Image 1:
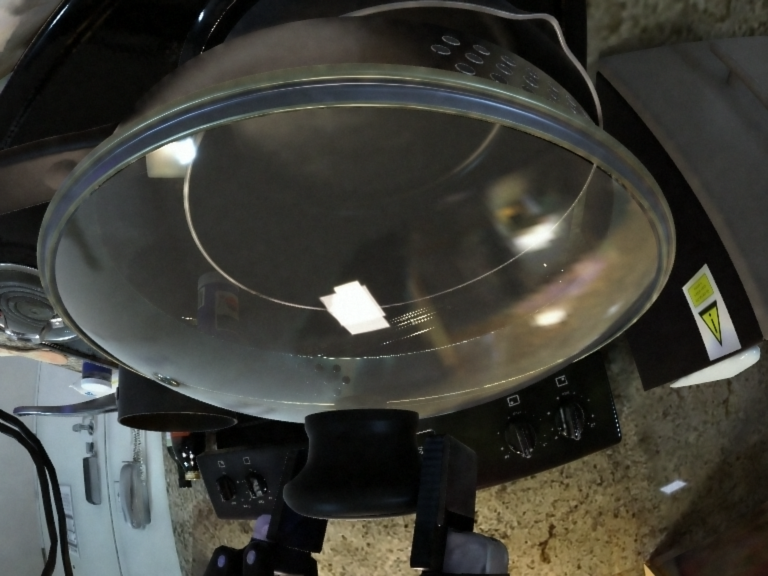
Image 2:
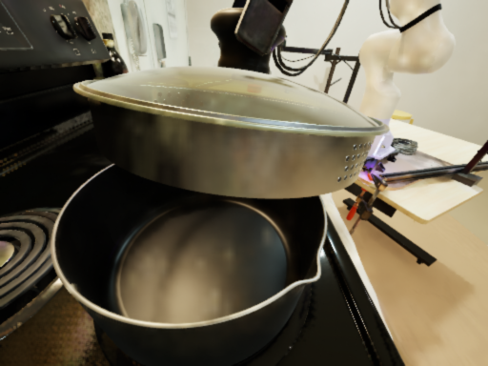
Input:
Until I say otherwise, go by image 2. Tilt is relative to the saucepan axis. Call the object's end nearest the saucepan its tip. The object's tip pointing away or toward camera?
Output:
toward
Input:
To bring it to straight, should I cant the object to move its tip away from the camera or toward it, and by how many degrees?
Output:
Tip away from the camera, 7.6°
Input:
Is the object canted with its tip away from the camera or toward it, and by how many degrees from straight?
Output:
Tip toward the camera, 7.6°
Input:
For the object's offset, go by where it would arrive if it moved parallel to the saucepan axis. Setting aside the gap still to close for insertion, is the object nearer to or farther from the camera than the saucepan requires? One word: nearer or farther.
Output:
farther
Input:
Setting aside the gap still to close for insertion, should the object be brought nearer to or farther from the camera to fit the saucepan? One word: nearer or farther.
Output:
nearer
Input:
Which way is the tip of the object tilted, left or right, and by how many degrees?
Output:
Left, 4.4 degrees
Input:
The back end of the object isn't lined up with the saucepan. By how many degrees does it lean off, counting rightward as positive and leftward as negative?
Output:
+4.4°
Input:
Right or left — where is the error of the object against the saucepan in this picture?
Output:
Right
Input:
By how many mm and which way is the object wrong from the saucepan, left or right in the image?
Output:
26.8 mm right
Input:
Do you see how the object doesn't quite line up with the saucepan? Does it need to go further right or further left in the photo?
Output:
It needs to go further left.
